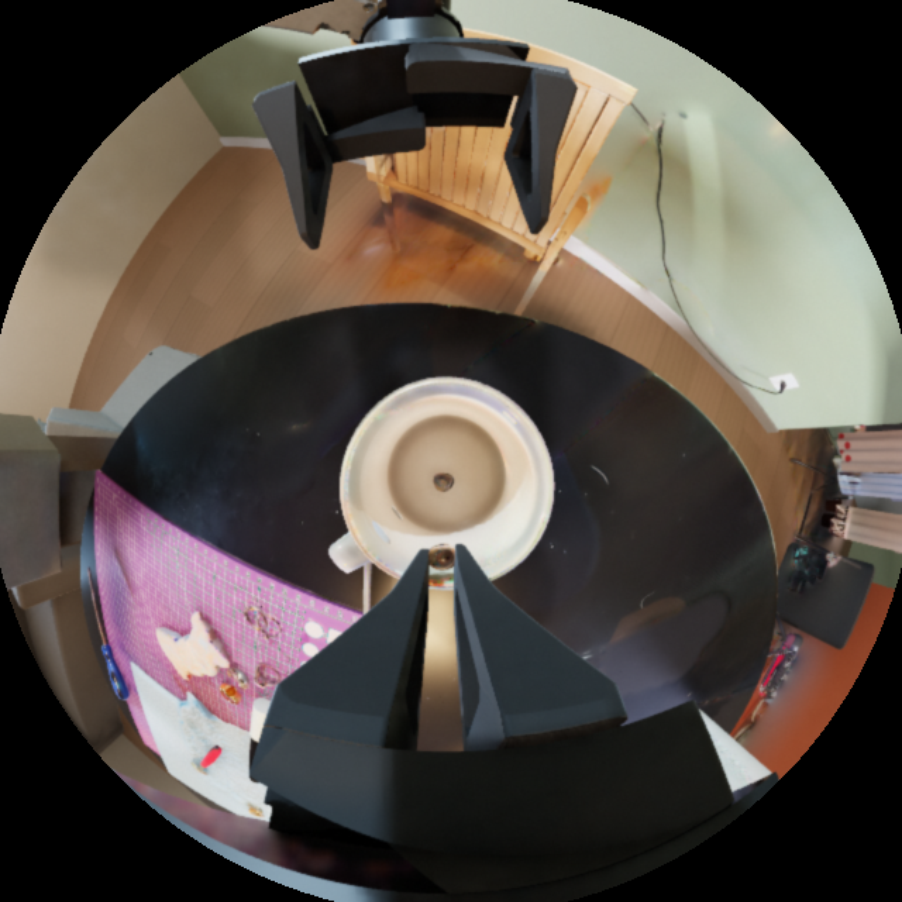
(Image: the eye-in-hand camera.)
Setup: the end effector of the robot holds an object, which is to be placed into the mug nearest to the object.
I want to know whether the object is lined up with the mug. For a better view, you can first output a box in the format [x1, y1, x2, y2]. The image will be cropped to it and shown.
[270, 160, 820, 710]
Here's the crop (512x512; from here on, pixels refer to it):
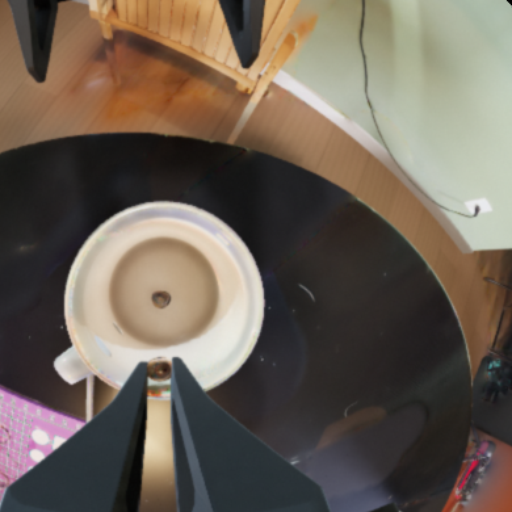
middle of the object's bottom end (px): (160, 367)
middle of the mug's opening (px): (162, 306)
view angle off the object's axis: 42 degrees
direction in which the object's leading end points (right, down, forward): [-0.05, -0.40, 0.91]
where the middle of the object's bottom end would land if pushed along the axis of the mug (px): (160, 365)
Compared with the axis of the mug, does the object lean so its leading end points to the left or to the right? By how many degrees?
Can't tell exactly from this view: somewhere between 20 degrees left and 33 degrees right. A closer look or another angle would help.
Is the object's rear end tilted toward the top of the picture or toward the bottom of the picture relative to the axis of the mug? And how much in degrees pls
Unclear from this view: somewhere between 2 degrees down and 55 degrees down. A closer look or another angle would help.
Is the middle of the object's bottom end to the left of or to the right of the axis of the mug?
left
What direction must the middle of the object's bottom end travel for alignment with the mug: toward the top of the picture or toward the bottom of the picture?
up
